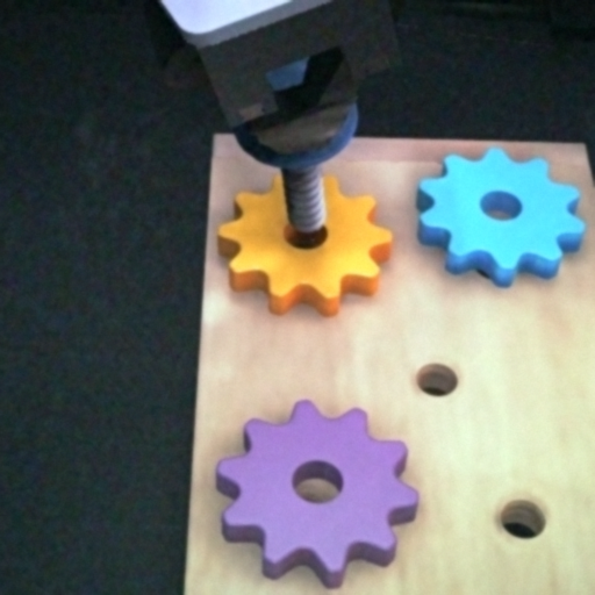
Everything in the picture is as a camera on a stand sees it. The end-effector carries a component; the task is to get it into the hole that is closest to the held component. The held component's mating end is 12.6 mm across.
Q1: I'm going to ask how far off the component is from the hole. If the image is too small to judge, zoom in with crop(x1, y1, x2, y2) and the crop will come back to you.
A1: crop(220, 90, 390, 260)
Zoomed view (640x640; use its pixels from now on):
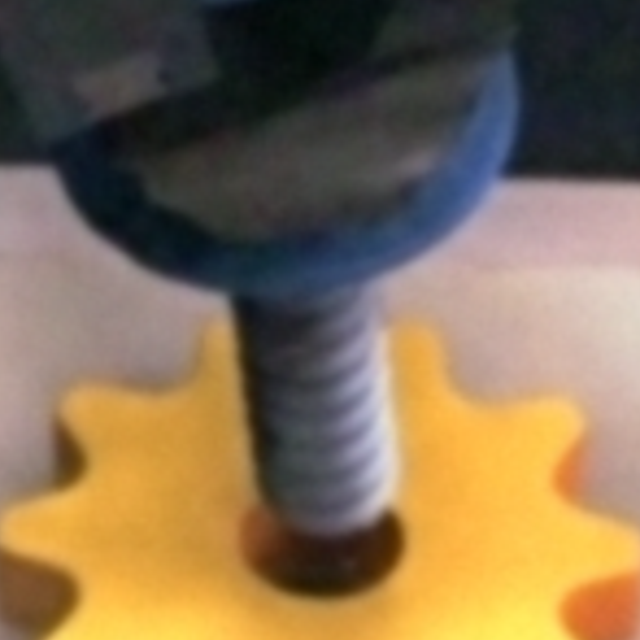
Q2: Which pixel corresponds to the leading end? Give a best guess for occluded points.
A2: (325, 485)
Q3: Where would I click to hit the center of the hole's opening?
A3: (321, 537)
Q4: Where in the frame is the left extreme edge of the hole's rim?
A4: (238, 533)
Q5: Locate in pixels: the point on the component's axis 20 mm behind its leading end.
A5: (306, 333)
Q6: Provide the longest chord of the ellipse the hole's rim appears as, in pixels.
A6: 164
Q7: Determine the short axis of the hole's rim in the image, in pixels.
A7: 117
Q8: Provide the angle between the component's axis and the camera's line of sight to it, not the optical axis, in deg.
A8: 36
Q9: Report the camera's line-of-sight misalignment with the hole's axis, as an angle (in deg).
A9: 44
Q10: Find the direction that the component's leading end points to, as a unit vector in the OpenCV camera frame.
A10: [0.08, 0.54, 0.84]
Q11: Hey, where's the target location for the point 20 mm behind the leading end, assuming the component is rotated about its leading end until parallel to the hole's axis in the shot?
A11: (335, 303)
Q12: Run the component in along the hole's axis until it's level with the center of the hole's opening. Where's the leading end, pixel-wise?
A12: (322, 540)
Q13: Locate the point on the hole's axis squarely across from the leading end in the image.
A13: (324, 482)
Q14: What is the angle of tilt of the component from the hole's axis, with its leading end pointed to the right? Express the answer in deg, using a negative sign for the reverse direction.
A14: 6
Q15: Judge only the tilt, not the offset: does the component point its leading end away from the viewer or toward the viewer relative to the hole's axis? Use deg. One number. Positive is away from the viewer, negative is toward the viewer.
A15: 9
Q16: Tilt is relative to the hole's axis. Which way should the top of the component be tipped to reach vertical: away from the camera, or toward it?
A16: away
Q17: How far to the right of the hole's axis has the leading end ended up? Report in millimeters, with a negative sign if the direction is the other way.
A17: 0.1
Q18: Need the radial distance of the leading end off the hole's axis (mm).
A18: 0.3
